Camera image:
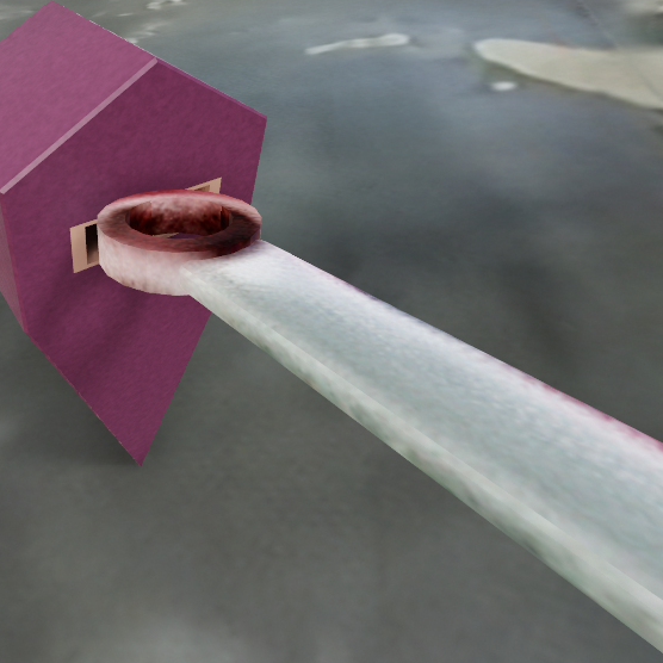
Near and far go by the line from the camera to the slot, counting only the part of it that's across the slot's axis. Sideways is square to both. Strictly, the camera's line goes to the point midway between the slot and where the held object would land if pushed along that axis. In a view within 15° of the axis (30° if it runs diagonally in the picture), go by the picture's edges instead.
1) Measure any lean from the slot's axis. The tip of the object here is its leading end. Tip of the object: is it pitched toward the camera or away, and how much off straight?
Away, 11°
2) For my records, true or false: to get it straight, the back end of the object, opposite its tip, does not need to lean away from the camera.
False
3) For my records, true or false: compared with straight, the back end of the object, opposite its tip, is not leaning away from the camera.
True
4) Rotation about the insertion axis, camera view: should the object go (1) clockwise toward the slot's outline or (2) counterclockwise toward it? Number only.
2
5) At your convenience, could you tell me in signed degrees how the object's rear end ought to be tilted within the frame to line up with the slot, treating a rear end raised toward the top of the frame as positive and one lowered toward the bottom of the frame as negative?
-7°
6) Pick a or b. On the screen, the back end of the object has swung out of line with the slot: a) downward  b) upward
b
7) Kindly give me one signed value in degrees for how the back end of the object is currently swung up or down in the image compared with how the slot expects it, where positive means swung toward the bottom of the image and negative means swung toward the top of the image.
-7°
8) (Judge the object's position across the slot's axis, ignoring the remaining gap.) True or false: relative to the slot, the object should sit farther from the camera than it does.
True
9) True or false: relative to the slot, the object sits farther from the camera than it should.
False
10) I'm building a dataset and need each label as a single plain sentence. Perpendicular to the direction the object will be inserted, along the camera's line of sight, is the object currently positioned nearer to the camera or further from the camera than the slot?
It is positioned nearer to the camera.
